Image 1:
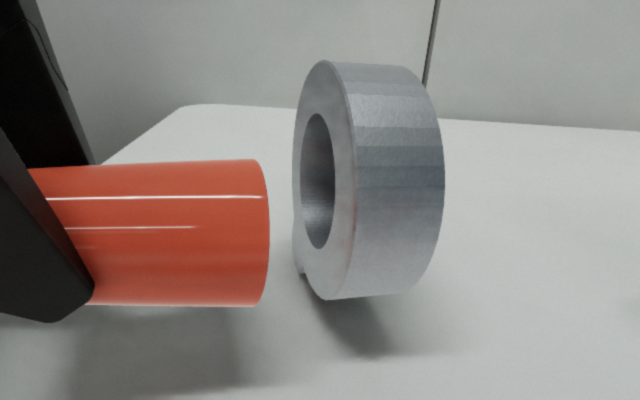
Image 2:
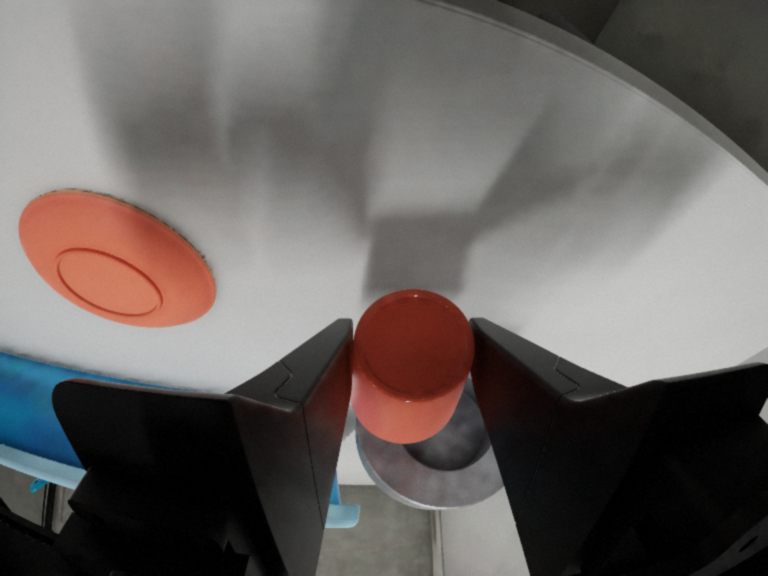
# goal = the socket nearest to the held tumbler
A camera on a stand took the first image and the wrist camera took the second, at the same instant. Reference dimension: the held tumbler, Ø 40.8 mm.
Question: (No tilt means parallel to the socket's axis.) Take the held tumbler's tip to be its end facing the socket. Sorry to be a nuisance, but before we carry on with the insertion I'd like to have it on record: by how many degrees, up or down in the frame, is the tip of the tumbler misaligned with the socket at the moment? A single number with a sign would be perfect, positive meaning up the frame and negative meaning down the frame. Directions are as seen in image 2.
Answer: +5°
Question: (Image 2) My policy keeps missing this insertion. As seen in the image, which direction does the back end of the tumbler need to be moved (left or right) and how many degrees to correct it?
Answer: Right, 5 degrees
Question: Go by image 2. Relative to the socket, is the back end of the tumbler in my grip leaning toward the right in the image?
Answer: No
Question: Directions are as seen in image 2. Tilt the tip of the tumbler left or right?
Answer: Left
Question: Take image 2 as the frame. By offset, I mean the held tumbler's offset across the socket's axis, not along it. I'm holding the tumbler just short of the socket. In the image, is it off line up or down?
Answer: up
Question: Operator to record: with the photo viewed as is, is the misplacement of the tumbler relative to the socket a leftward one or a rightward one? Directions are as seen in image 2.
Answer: Leftward
